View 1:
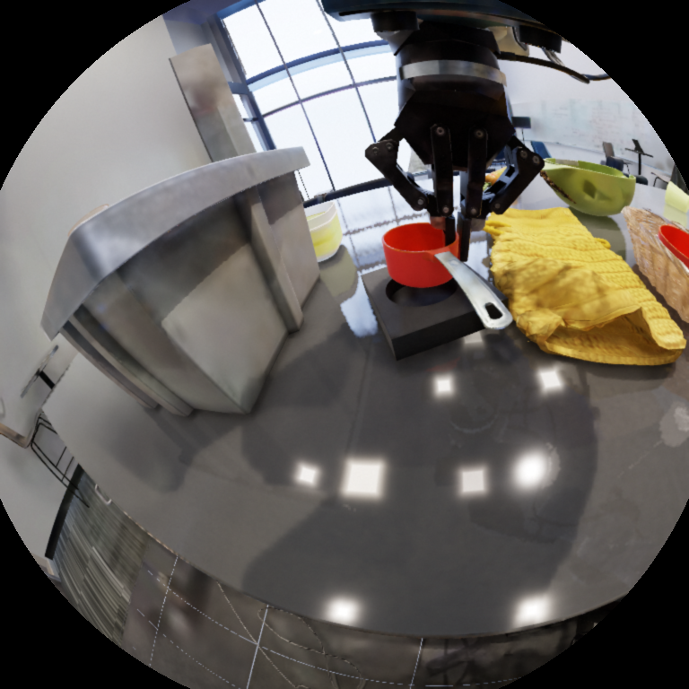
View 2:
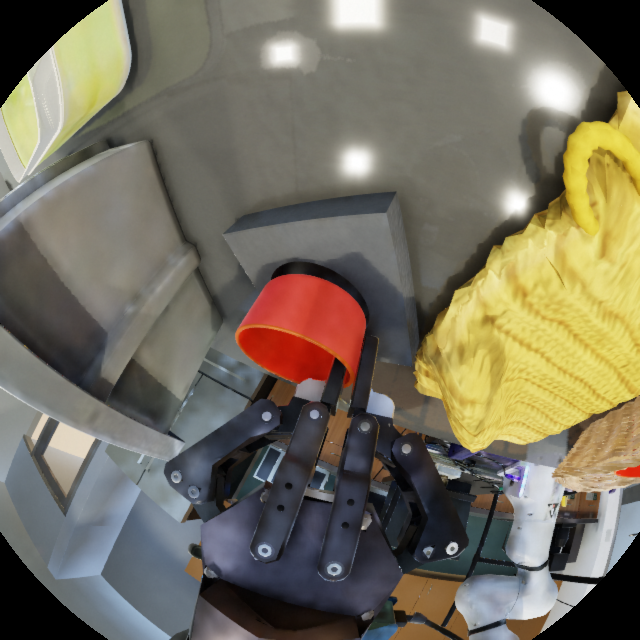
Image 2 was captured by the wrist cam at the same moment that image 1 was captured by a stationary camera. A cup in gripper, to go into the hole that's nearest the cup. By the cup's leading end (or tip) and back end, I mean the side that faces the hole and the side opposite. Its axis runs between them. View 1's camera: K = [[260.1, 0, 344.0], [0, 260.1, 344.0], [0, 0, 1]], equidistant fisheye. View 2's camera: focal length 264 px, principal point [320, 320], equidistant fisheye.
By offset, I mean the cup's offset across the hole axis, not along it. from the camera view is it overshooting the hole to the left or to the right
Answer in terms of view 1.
to the right

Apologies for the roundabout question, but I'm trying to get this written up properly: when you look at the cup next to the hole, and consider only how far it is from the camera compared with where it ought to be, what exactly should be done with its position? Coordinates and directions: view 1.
Move it closer to the camera

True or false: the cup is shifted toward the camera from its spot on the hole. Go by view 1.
False

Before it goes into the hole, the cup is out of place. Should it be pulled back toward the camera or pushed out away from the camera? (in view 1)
Pulled back

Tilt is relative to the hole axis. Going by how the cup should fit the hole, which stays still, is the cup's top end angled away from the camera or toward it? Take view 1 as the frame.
The top end is angled 2 degrees toward the camera.

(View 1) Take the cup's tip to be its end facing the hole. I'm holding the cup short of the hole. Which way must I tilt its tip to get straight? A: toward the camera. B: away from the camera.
A

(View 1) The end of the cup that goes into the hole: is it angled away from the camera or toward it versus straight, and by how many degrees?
Away from the camera, 2°

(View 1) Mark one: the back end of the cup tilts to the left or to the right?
right

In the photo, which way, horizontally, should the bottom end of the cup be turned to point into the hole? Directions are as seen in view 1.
Right

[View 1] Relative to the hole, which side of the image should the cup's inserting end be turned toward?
Right
